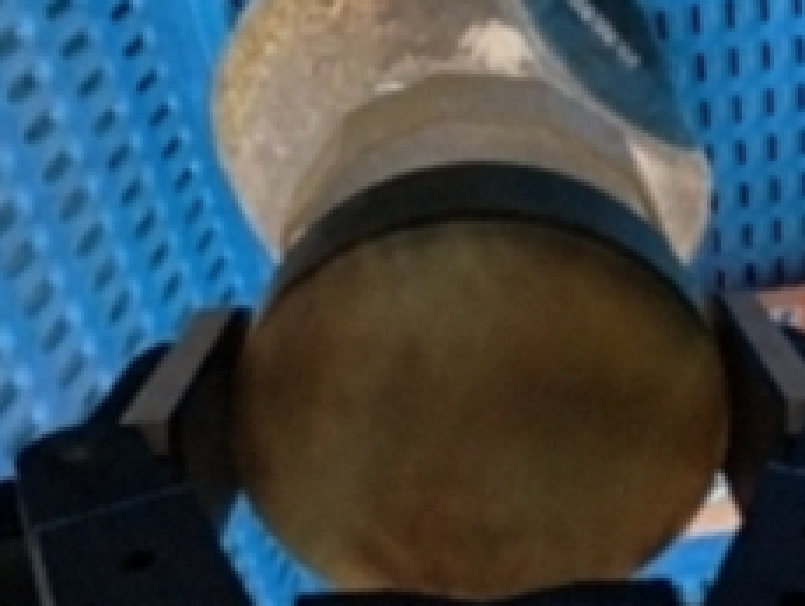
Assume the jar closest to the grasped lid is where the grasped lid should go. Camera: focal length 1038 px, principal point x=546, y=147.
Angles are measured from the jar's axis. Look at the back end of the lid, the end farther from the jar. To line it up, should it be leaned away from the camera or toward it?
Away
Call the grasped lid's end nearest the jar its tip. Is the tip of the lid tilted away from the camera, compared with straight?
Yes
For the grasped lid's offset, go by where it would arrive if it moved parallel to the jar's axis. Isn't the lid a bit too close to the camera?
No
